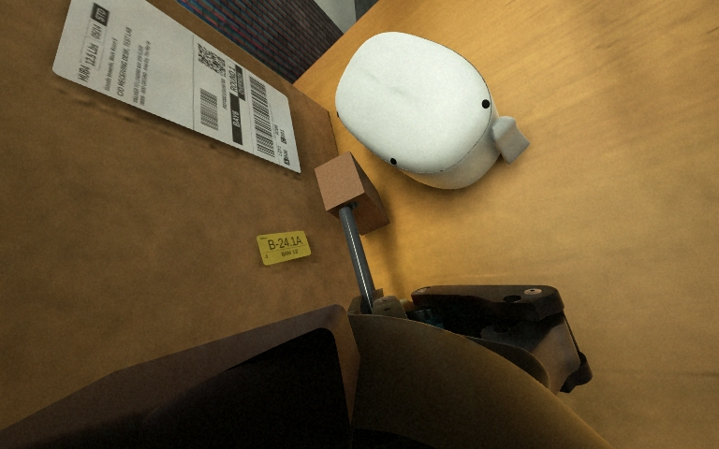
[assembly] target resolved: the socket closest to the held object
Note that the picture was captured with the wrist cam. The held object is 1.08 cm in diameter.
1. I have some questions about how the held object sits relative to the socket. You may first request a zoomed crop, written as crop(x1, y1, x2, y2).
crop(310, 160, 410, 260)
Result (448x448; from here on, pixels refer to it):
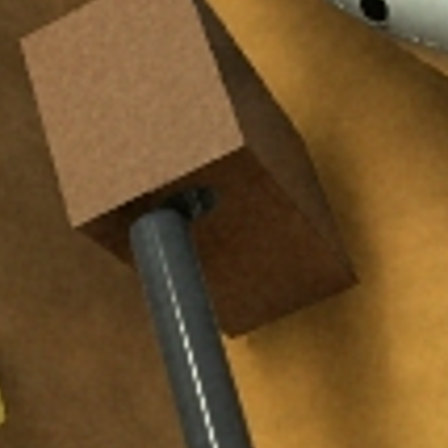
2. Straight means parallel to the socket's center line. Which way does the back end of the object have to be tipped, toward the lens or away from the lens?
Away from the lens
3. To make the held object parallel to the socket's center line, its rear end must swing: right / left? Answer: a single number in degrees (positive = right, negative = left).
1.3
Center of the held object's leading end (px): (156, 223)
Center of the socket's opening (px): (186, 206)
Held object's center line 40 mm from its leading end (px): (211, 418)
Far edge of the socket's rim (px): (190, 220)
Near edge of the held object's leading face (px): (151, 207)
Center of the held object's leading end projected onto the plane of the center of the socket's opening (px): (152, 210)
